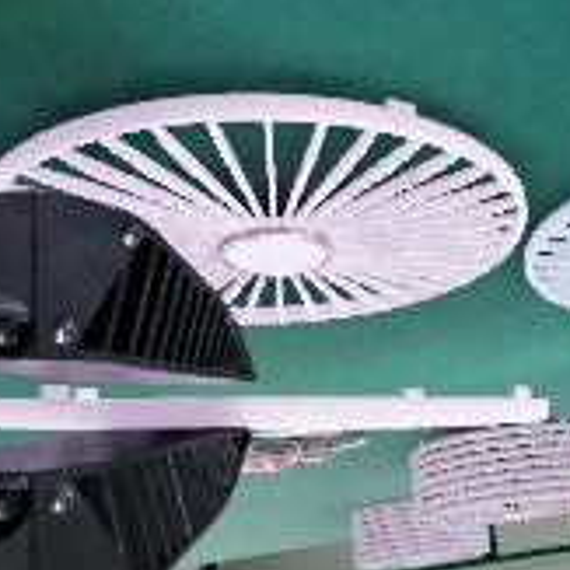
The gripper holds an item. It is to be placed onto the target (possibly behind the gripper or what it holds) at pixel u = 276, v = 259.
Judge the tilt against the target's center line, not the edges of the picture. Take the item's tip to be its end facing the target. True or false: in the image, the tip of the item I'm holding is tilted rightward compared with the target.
True
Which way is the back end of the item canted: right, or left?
It's canted left.
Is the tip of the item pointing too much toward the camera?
Yes
